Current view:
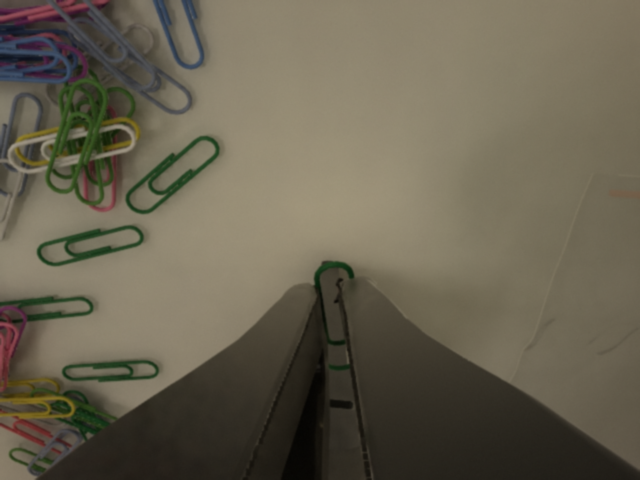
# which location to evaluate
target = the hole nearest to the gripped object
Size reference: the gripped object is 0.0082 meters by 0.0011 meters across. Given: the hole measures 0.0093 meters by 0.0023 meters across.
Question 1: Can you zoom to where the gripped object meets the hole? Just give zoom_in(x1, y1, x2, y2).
zoom_in(220, 220, 460, 460)
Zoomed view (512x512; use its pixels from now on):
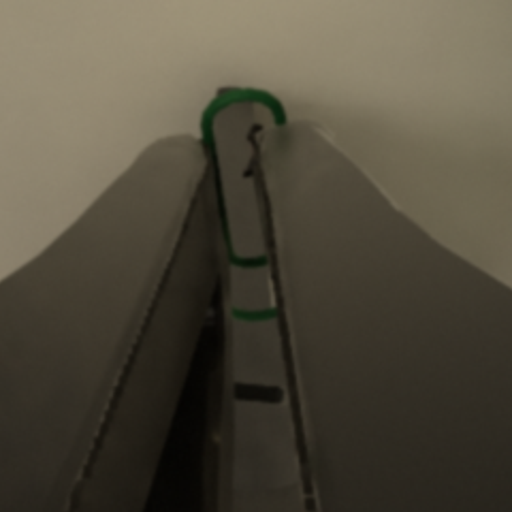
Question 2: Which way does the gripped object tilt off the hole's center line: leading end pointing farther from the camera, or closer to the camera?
farther
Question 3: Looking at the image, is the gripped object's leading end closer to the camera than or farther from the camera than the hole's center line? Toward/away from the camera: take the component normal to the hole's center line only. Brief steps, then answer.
Leading end at (264, 318), hole at (239, 391)
Gap along the axis ≈ 12.7 mm
Pushed straight in, it lands at (245, 405)
Its miss has a component of 12.5 px closer to the camera
Scale that way ≈ 7.74 px/mm
Offset = 12.5 / 7.74 = 1.6 mm
Final answer: closer
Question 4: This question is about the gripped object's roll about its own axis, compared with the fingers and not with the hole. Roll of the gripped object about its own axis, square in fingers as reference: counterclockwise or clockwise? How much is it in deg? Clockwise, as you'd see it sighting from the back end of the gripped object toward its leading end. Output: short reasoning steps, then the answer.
Across its leading end, its midline runs from (232, 323) to (296, 312)
Square in the fingers, that would run from (231, 320) to (296, 315)
So it's rolled about 6° counterclockwise
Final answer: counterclockwise, 6°
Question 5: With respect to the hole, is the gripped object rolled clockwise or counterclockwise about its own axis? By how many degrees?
counterclockwise, 8°
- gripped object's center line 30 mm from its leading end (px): (233, 103)
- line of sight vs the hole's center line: 41°
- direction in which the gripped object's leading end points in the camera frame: [0.11, 0.71, 0.69]
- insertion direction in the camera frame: [-0.13, 0.81, 0.57]
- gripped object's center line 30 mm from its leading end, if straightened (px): (319, 67)
